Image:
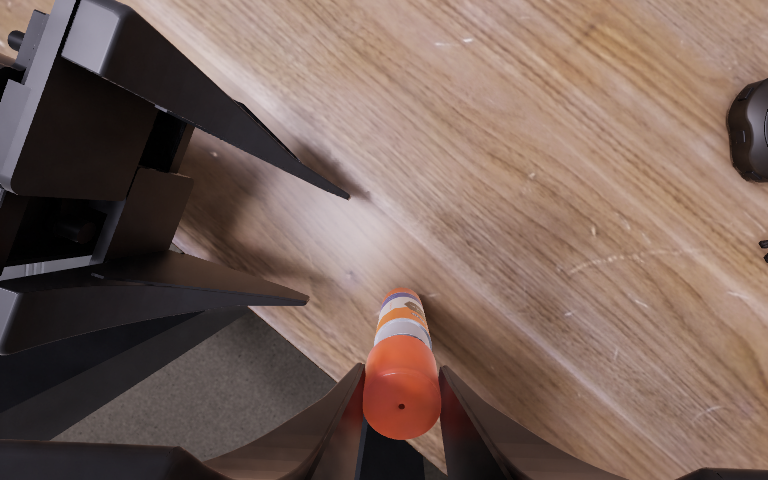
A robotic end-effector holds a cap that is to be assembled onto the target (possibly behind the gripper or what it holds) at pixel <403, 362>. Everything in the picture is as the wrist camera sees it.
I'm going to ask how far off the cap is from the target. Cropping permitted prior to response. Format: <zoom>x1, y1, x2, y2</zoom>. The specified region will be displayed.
<zoom>330, 300, 480, 450</zoom>
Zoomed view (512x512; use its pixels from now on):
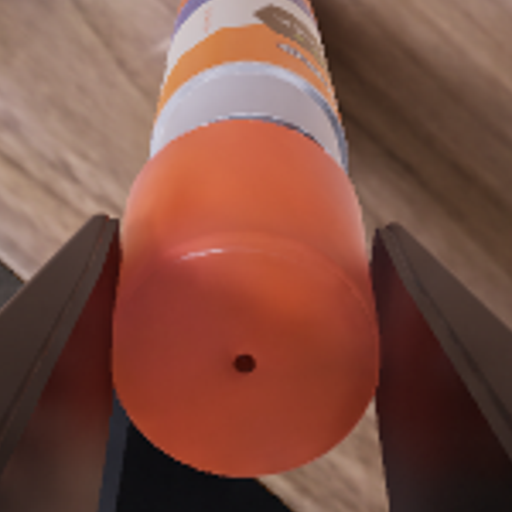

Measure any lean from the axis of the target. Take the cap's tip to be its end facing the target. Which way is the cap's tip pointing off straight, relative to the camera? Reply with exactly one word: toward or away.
toward

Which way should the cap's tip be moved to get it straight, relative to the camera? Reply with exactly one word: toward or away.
away

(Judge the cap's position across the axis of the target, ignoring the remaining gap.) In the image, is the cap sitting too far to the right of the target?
No

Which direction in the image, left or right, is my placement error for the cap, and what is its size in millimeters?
Left, 0.8 mm

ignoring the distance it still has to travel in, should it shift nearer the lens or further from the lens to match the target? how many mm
further from the lens, 1.8 mm

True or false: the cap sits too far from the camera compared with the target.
False

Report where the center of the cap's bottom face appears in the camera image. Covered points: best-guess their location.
(242, 229)

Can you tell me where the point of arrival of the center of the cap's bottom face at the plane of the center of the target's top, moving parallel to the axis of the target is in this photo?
(242, 199)

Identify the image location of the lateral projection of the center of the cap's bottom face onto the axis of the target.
(250, 245)
